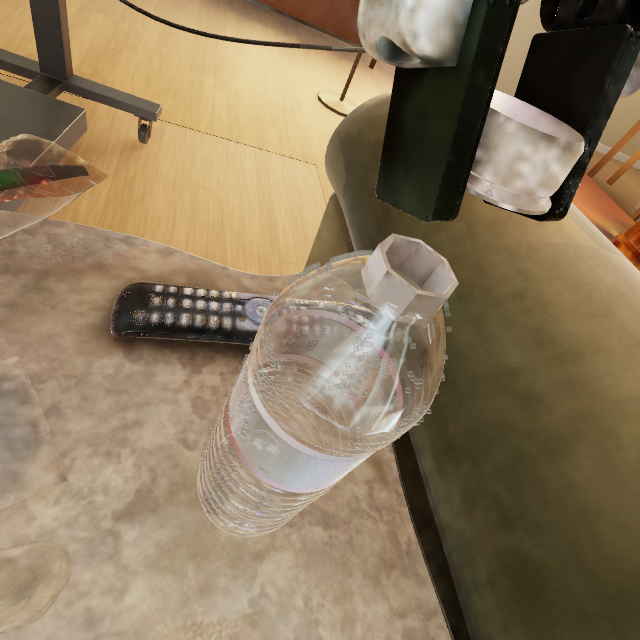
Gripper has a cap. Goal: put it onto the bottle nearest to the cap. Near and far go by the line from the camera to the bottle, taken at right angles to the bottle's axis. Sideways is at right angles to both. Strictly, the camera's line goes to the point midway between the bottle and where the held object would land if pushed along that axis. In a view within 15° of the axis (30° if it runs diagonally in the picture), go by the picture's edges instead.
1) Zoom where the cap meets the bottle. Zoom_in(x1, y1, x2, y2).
zoom_in(270, 80, 600, 410)
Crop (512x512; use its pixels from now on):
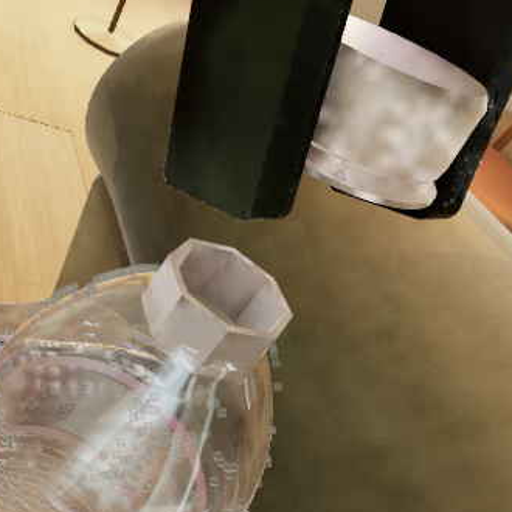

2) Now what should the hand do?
Tilt the cap's tail end 6° right, pivoting on its bottom. Move the cap 1 mm towards the camera. Then slide it straight on.
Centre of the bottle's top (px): (231, 286)
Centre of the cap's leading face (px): (334, 150)
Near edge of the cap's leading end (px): (311, 179)
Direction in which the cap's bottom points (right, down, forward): [-0.29, 0.68, 0.67]
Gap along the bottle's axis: 27 mm
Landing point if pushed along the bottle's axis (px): (232, 284)
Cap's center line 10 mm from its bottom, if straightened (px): (383, 85)
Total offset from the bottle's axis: 1 mm
